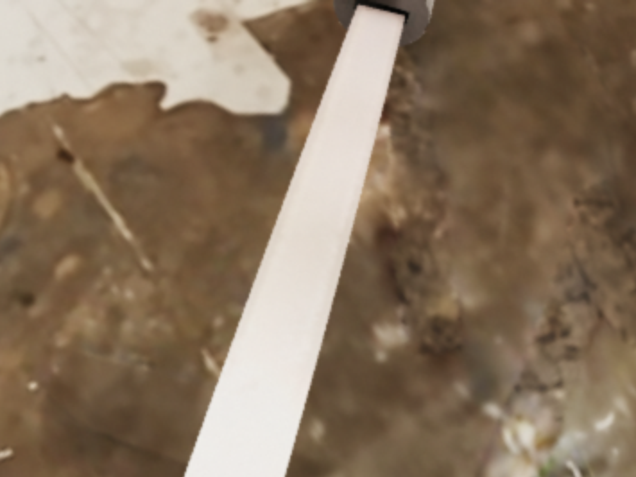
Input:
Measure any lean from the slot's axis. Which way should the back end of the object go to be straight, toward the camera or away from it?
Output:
Away from the camera, by 8°.
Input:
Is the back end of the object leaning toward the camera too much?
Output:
Yes
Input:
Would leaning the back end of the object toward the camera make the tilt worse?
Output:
Yes
